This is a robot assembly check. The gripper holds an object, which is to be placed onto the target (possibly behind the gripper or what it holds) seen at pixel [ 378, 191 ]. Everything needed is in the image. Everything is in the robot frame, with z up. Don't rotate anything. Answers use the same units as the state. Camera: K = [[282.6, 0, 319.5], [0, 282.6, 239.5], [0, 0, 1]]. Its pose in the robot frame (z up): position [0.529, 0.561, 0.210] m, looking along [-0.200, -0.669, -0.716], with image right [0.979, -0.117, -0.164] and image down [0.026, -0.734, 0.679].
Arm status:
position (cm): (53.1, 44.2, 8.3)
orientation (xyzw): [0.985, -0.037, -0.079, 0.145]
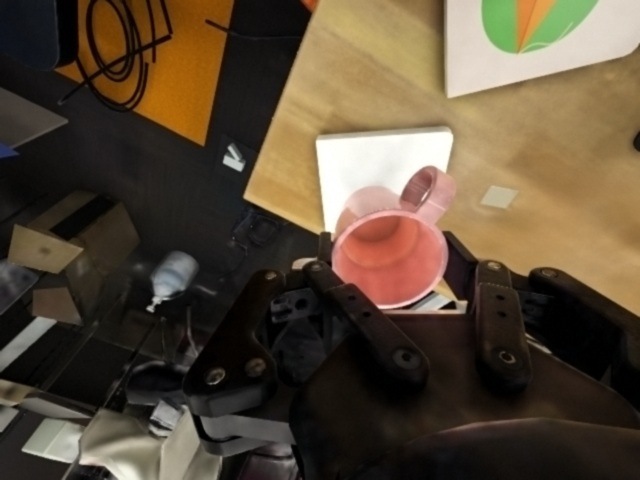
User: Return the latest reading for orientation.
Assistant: [0.985, -0.037, -0.079, 0.145]
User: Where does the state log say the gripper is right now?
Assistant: (53.1, 44.2, 8.3)
